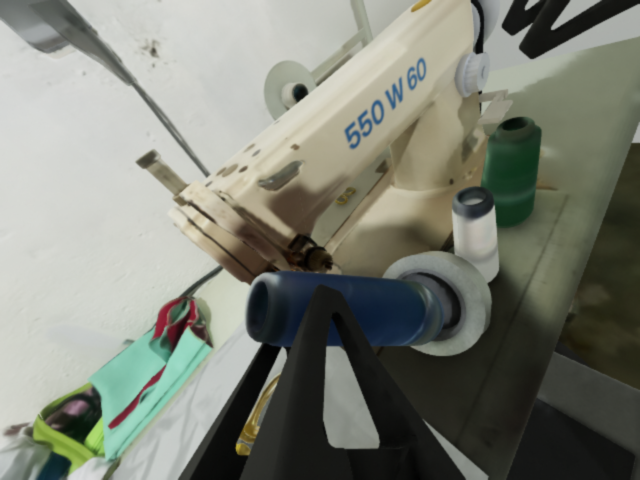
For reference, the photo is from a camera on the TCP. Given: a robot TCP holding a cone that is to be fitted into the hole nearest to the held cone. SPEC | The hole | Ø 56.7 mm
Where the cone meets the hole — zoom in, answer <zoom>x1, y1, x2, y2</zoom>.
<zoom>230, 150, 560, 480</zoom>
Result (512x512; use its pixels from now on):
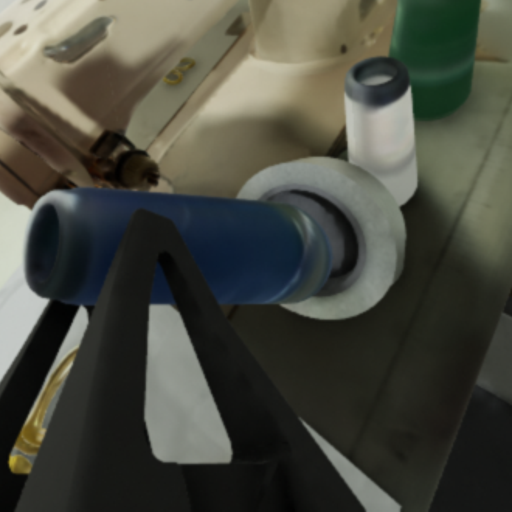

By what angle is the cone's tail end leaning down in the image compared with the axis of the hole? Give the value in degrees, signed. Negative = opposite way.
-14

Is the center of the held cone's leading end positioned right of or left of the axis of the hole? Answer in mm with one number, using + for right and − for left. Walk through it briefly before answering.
Leading end at (289, 251), hole at (300, 239)
Gap along the axis ≈ 7.3 mm
Pushed straight in, it lands at (293, 247)
Its miss has a component of 6.7 px left
Scale that way ≈ 1.86 px/mm
Offset = 6.7 / 1.86 = 3.6 mm
So: -3.6

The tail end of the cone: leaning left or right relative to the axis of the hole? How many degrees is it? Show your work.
Leading end at (289, 251)
50 mm back along its center line: (235, 249)
If it were straight, that would be at (250, 281)
The difference has a component of 18.1 px left
At about 2.1 px/mm, that's 18.1 / 2.1 = 8.6 mm
Its tail end leans asin(8.6 / 50) = 10° that way, so its leading end points right
So: left, 10°

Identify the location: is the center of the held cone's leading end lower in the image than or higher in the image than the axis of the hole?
lower

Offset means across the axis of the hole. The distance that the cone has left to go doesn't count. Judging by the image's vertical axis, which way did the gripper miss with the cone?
Down

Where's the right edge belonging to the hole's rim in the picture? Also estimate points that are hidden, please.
(358, 252)

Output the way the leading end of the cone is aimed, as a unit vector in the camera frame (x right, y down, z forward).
[0.77, 0.21, 0.60]

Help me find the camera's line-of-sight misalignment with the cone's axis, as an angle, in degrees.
28°

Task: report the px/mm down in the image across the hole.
1.7
